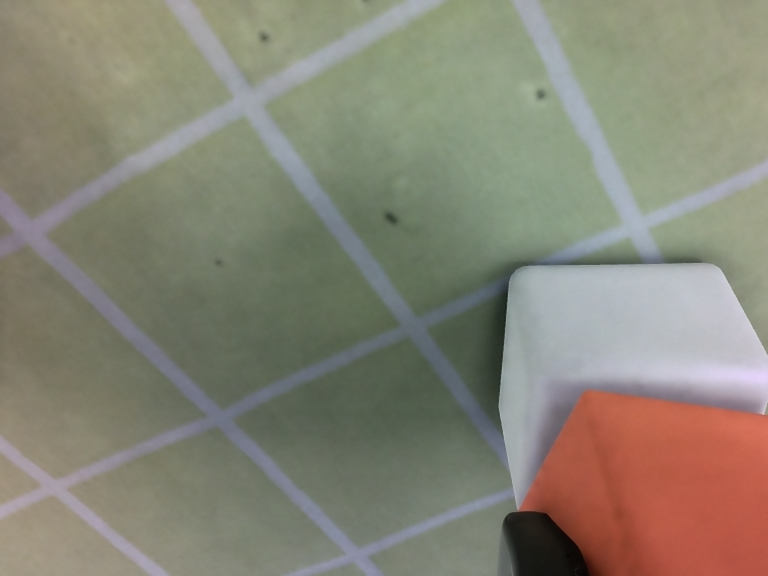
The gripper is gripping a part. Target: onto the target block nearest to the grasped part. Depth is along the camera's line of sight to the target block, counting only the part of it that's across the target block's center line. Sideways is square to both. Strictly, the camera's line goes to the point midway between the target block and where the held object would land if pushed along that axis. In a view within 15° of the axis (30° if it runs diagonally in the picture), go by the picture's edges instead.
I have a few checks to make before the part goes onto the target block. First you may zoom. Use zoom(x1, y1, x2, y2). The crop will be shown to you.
zoom(388, 196, 768, 576)
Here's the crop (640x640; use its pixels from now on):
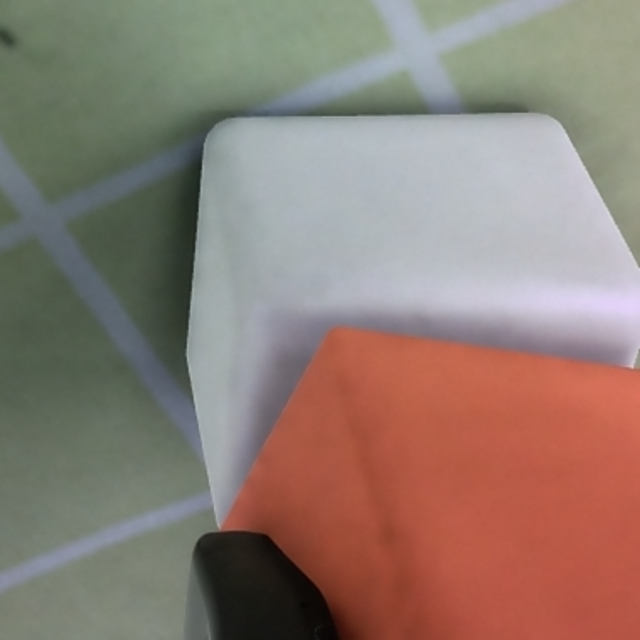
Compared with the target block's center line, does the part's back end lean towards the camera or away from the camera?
away
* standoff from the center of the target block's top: 6 mm
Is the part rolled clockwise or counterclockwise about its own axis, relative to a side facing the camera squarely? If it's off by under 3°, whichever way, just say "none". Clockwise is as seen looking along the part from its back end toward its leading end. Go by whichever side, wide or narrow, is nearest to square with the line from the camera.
clockwise
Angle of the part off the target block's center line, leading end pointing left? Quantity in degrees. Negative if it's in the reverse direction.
-1
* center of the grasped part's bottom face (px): (449, 488)
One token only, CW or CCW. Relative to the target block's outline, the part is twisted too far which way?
CW
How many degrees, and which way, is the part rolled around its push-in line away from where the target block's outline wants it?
14° clockwise.
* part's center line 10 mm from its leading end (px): (482, 594)
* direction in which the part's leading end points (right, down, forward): [-0.03, -0.66, 0.75]
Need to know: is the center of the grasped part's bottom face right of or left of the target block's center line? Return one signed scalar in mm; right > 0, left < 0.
0
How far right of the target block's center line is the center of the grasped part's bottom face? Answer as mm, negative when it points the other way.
0
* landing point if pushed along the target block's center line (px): (432, 436)
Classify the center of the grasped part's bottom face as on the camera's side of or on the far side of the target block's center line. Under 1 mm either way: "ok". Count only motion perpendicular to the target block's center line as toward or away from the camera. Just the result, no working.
ok
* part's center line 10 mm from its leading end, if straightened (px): (482, 588)
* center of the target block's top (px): (428, 441)
